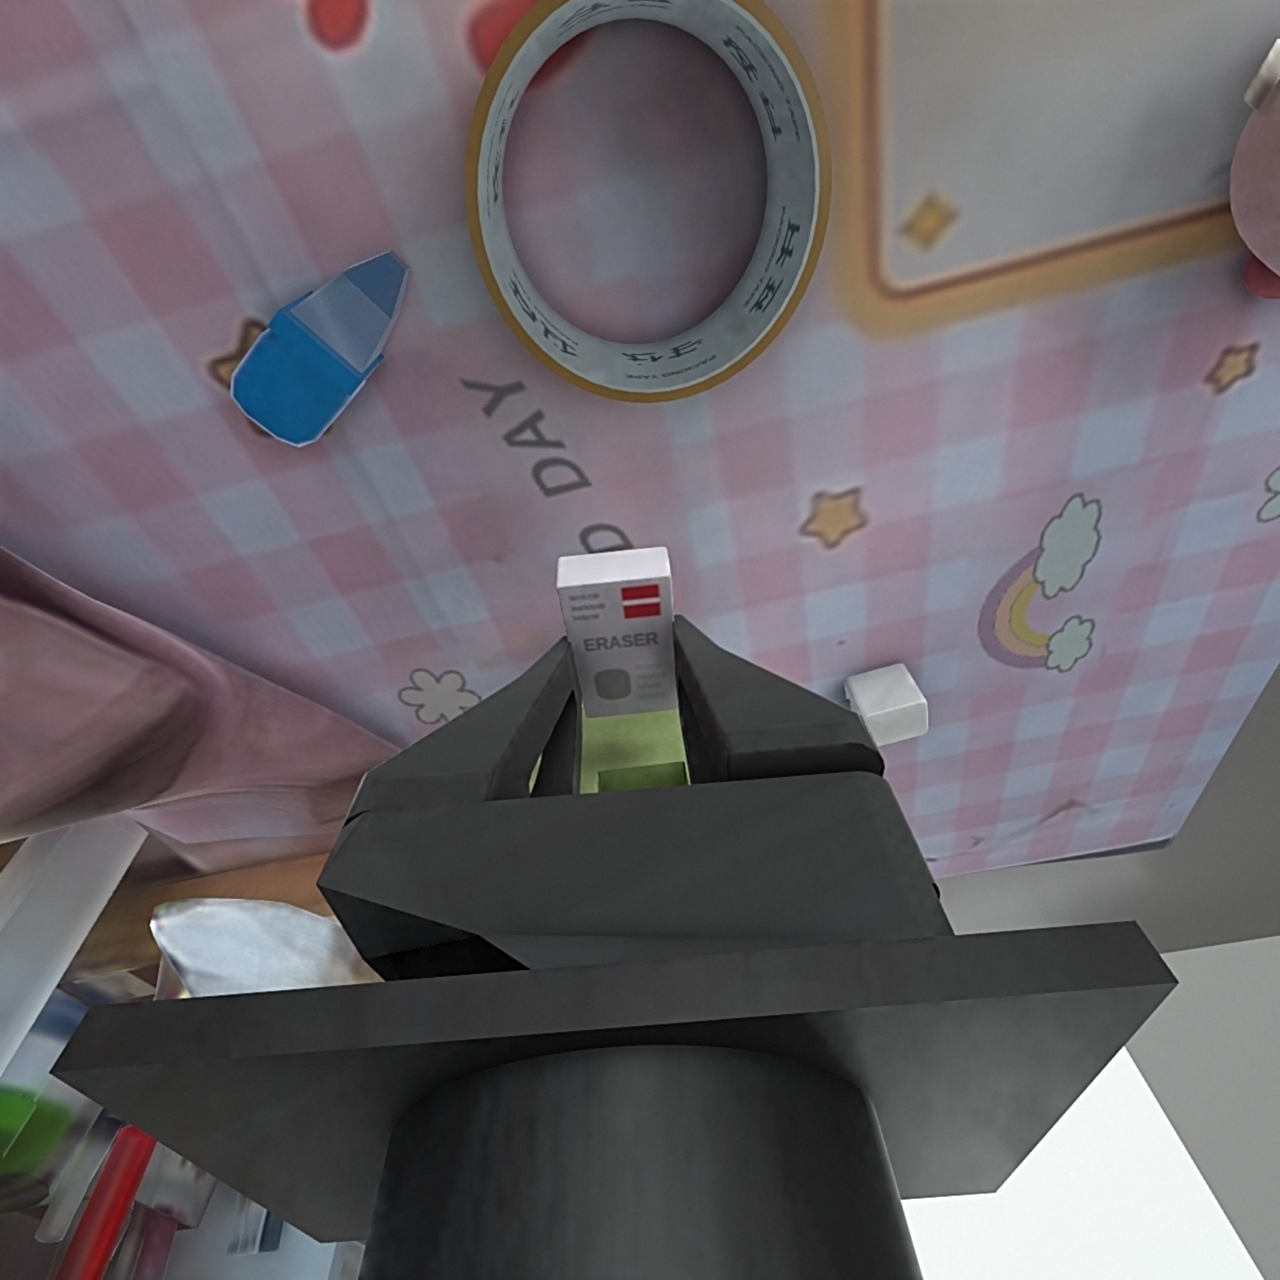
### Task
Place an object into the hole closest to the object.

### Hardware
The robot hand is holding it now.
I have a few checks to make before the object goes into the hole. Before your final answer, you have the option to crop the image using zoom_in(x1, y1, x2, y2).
zoom_in(460, 430, 900, 870)
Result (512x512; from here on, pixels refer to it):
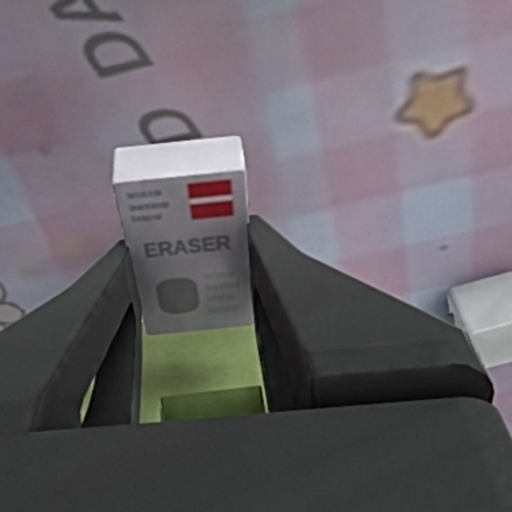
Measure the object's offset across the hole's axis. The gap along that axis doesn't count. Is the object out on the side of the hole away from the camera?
Yes
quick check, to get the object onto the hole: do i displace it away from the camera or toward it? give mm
toward the camera, 3.4 mm
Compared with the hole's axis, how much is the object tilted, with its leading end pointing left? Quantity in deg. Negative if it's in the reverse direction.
+0.1
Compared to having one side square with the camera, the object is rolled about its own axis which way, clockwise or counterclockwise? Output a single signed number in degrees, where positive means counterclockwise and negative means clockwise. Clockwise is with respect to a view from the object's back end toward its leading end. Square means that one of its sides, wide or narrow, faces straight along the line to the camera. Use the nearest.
-3.1
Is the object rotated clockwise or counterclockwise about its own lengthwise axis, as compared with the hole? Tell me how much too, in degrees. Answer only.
clockwise, 1.1°
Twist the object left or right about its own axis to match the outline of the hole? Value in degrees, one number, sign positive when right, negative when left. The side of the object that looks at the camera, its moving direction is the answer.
+1.1
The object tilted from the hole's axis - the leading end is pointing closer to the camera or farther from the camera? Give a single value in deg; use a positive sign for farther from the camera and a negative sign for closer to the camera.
+5.6
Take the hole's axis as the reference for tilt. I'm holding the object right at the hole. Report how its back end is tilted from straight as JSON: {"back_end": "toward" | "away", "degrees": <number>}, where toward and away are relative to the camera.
{"back_end": "toward", "degrees": 5.6}
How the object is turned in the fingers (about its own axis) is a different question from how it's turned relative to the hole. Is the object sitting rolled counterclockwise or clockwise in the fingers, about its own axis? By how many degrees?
counterclockwise, 1.0°
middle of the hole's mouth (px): (212,410)
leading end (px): (199,313)
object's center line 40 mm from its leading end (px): (181,181)
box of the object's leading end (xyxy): [146, 290, 255, 337]
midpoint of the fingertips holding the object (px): (191,251)
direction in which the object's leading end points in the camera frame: [0.08, 0.71, 0.70]
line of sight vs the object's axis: 40.3°
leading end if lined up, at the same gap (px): (200,323)
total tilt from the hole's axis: 5.6°
